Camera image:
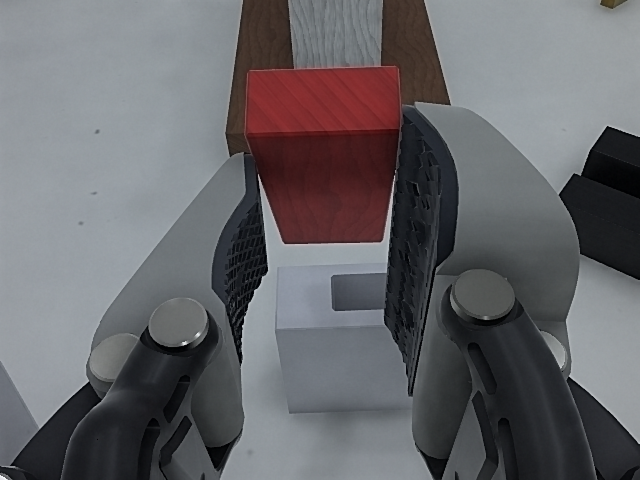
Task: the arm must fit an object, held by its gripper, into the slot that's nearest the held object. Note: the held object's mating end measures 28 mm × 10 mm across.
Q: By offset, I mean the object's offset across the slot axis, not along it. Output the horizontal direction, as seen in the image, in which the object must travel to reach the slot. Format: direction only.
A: right
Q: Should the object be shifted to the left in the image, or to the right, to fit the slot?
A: It should be shifted to the right.
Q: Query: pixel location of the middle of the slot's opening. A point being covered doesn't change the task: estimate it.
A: (382, 290)
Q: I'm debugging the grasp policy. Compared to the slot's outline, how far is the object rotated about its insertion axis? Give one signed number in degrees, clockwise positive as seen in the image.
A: 2°
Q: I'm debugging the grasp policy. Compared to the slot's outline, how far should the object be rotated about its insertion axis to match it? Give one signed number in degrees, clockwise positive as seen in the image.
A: -2°
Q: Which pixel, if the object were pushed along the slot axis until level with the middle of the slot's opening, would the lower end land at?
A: (335, 297)
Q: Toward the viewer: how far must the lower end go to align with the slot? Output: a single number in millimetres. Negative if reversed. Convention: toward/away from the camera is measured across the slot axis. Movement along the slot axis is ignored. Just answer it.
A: -2.8
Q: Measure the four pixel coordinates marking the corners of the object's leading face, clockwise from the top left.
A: (283, 227), (382, 225), (383, 243), (282, 245)
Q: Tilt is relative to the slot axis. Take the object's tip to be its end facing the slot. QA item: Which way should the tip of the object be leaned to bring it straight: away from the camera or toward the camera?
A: The tip should be leaned 21° toward the camera.
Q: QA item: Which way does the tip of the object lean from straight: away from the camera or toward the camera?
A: The tip leans 21° away from the camera.
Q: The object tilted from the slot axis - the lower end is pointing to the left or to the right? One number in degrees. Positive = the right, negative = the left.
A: -1
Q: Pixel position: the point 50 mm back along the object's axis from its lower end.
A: (326, 148)
